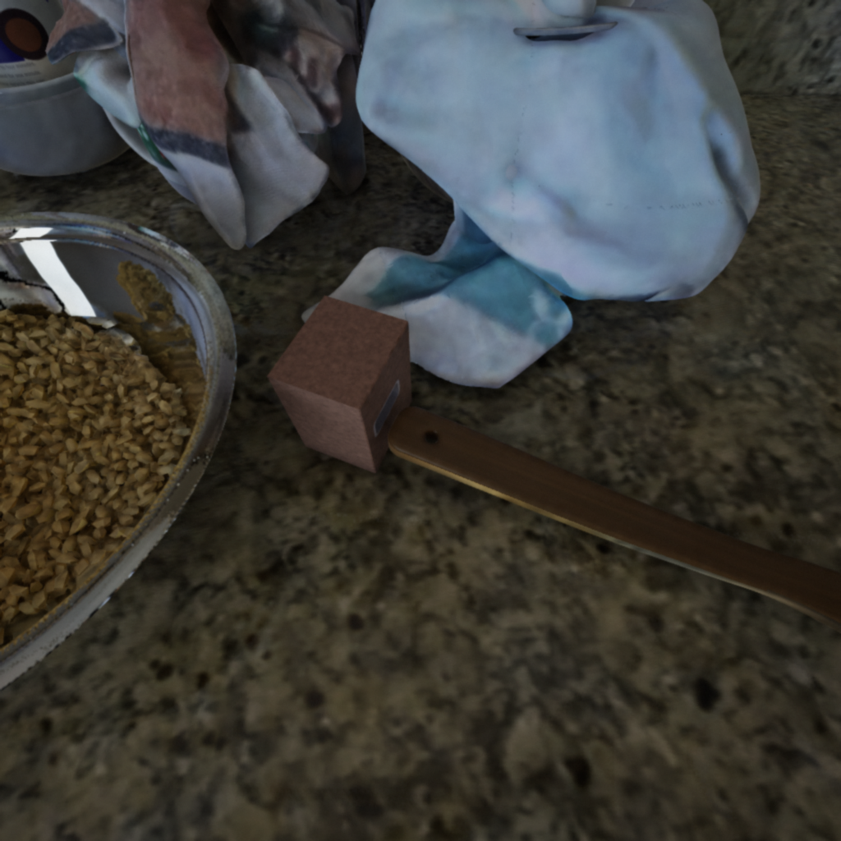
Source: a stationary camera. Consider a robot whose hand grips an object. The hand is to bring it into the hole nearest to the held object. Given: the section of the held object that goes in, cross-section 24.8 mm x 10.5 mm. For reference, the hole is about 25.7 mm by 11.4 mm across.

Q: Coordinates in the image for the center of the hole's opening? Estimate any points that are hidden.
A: (387, 408)
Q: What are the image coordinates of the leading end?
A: (392, 425)
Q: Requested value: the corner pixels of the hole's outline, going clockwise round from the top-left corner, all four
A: (397, 380), (398, 393), (376, 435), (374, 424)
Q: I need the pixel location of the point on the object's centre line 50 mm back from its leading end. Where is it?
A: (492, 466)
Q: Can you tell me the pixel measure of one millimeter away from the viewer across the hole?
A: 0.6
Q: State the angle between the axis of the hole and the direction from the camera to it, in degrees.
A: 74°
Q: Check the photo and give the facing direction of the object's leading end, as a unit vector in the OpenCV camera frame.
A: [-0.92, -0.37, 0.13]
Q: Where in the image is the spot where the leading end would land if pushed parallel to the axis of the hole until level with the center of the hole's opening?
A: (381, 421)
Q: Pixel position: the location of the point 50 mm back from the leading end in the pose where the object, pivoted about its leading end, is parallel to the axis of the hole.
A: (494, 462)
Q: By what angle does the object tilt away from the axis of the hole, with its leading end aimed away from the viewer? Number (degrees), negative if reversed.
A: -4
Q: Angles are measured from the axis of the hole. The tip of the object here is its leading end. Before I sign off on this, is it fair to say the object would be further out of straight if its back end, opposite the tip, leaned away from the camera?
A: Yes
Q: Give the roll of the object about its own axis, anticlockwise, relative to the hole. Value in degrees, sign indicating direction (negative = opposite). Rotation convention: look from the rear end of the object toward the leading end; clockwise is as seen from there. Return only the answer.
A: -1
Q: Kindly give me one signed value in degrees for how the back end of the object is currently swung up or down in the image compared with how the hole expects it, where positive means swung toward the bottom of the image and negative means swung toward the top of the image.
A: +2°
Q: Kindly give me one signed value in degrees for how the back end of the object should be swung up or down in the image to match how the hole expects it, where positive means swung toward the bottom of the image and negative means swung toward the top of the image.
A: -2°
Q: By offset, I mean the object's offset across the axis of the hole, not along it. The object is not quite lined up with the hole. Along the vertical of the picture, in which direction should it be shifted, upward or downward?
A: Upward
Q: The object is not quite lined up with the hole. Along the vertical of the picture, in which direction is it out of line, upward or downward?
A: Downward
